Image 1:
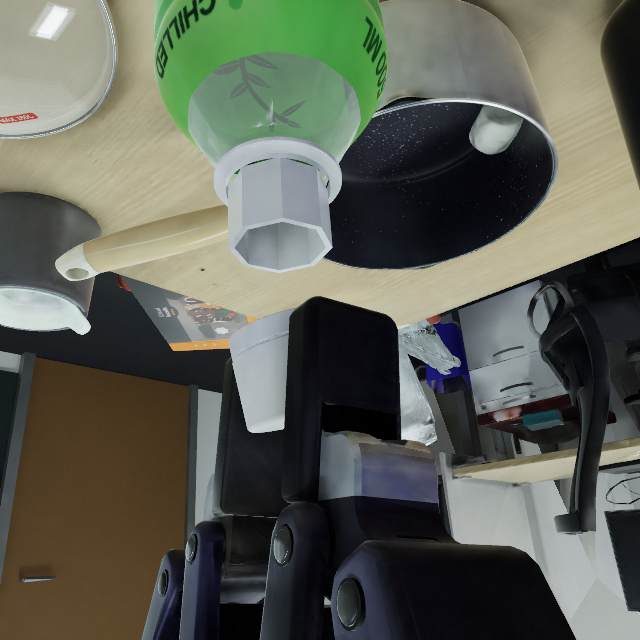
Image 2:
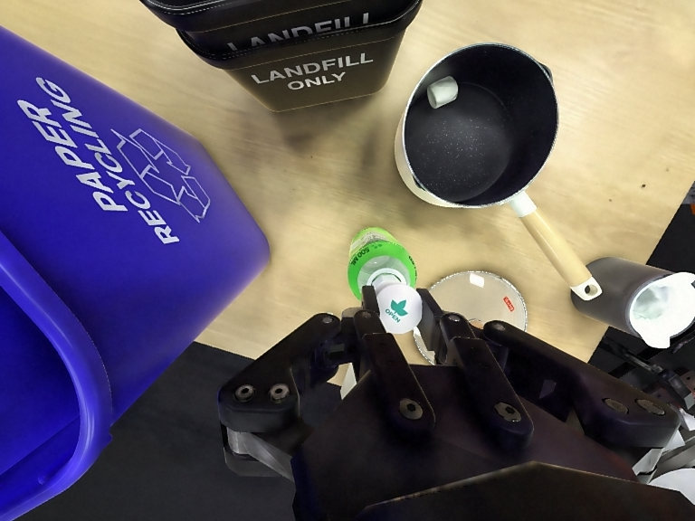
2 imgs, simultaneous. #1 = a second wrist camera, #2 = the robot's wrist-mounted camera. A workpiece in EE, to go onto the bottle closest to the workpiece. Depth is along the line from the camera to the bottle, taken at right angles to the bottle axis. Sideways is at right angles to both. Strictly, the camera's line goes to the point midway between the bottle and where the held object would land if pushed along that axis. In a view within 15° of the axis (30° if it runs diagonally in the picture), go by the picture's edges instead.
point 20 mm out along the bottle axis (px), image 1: [284, 324]
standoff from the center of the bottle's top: 20.4 mm
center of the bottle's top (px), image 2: [389, 295]
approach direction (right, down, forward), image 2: [0.03, -0.21, 0.98]
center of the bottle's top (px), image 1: [280, 247]
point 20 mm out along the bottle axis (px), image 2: [392, 306]

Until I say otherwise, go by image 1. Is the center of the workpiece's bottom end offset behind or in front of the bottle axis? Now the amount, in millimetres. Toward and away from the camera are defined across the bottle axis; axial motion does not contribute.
0.4 mm behind
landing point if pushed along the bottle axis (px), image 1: [289, 248]
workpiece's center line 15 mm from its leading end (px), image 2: [396, 306]

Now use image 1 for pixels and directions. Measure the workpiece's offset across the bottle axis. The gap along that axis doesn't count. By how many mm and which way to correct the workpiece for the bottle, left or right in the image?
2.2 mm left
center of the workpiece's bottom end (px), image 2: [392, 303]
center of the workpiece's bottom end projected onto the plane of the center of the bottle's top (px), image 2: [388, 293]

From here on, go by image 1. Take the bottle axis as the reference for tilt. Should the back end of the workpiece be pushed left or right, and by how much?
Left, 10.8°

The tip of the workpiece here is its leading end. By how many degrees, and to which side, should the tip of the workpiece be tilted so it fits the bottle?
10.8° to the right
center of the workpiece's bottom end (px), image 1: [293, 326]
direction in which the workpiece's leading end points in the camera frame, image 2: [0.00, 0.02, 1.00]

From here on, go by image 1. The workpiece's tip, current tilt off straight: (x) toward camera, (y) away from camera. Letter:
x

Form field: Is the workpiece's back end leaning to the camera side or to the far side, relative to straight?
The back end leans 7.9° to the far side.

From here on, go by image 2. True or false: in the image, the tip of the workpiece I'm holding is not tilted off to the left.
False

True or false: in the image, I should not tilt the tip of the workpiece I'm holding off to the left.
True
